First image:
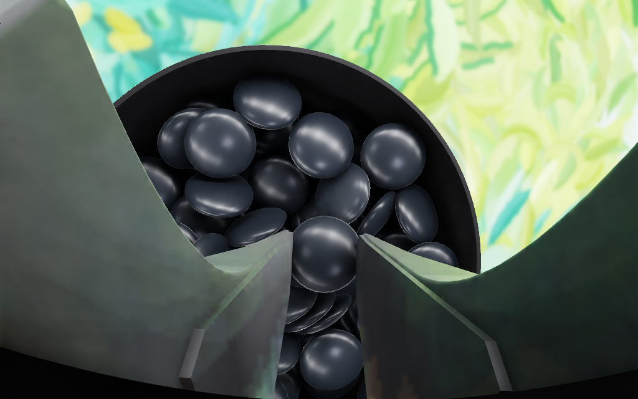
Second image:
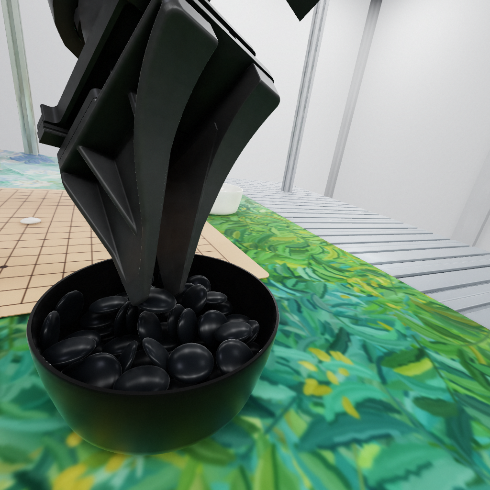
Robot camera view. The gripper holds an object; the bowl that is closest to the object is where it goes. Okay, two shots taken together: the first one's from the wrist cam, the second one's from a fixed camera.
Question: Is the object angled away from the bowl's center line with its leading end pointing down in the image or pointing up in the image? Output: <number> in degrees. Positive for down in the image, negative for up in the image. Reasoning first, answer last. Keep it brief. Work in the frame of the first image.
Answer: Leading end at x=324, y=253
10 mm back along its center line: x=326, y=254
If it were straight, that would be at x=332, y=257
The difference has a component of 3.8 px up in the image
At about 3.71 px/mm, that's 3.8 / 3.71 = 1.0 mm
Its back end leans asin(1.0 / 10) = 6° that way, so its leading end points down in the image
So: 6
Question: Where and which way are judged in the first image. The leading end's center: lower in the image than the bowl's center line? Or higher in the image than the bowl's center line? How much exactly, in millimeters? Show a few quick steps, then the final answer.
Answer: Leading end at x=324, y=253, bowl at x=281, y=266
Gap along the axis ≈ 3.0 mm
Pushed straight in, it lands at x=321, y=252
Its miss has a component of 12.7 px up in the image
Scale that way ≈ 3.4 px/mm
Offset = 12.7 / 3.4 = 3.7 mm
So: higher, 3.7 mm
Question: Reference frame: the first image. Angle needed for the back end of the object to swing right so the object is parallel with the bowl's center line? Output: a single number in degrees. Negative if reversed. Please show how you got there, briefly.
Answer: Leading end at x=324, y=253
10 mm back along its center line: x=326, y=254
If it were straight, that would be at x=332, y=257
The difference has a component of 5.4 px left
At about 3.6 px/mm, that's 5.4 / 3.6 = 1.5 mm
Its back end leans asin(1.5 / 10) = 9° that way, so its leading end points right
So: 9
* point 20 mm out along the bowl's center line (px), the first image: x=291, y=277
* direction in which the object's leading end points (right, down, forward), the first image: [-0.06, 0.11, 0.99]
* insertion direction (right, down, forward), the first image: [-0.21, 0.01, 0.98]
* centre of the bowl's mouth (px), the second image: x=169, y=295
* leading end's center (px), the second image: x=155, y=302
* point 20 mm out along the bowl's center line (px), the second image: x=170, y=265
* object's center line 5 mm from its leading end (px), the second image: x=156, y=294
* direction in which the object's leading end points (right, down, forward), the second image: [-0.30, 0.91, 0.29]
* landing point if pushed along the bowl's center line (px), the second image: x=155, y=306
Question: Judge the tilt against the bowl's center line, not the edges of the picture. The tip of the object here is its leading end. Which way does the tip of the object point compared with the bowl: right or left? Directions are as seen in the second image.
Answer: Left
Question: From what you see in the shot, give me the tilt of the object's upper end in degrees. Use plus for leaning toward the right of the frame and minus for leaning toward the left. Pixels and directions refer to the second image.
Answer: 10°
